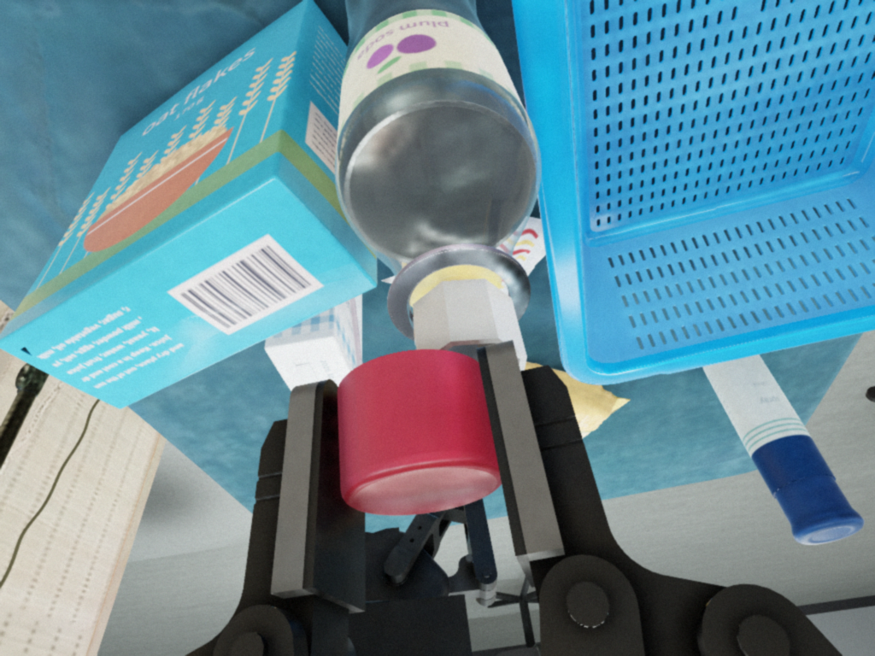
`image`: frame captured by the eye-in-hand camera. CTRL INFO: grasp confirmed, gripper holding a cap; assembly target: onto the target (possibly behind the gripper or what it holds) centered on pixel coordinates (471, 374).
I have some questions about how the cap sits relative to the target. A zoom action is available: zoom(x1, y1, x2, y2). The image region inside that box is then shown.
zoom(190, 150, 580, 540)
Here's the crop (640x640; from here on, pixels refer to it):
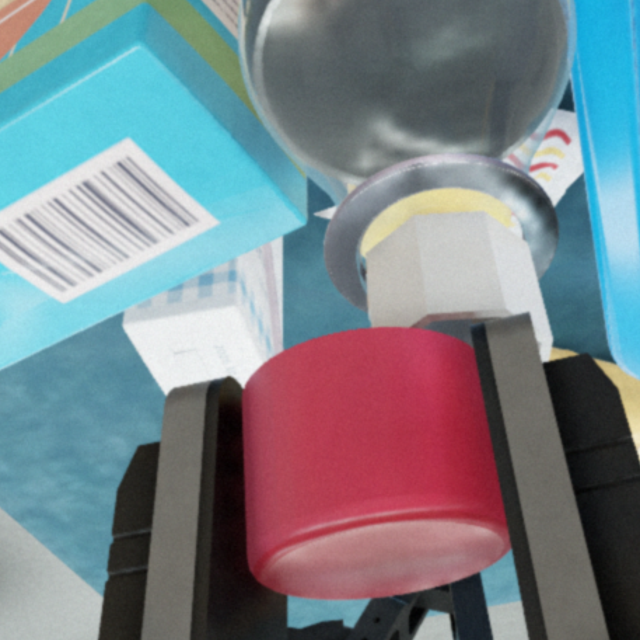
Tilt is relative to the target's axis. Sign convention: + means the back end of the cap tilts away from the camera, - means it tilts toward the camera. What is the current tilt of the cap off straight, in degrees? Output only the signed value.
+8
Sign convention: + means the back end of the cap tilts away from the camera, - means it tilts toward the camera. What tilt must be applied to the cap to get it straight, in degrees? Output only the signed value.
-8
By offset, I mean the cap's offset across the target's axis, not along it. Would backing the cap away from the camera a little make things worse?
No
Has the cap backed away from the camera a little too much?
No
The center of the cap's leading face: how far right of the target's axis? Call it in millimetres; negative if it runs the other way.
-12
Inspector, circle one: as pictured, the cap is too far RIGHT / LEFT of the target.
Left
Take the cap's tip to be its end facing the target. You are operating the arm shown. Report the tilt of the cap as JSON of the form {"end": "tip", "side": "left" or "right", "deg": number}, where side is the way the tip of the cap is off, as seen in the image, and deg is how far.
{"end": "tip", "side": "left", "deg": 2}
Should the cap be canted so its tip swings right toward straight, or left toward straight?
Right
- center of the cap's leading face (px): (366, 392)
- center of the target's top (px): (462, 368)
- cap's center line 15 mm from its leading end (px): (380, 512)
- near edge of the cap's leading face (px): (352, 329)
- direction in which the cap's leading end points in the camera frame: [-0.13, -0.83, 0.55]
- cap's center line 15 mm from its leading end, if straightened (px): (374, 504)
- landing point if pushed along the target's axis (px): (363, 357)
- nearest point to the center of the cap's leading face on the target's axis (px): (467, 402)
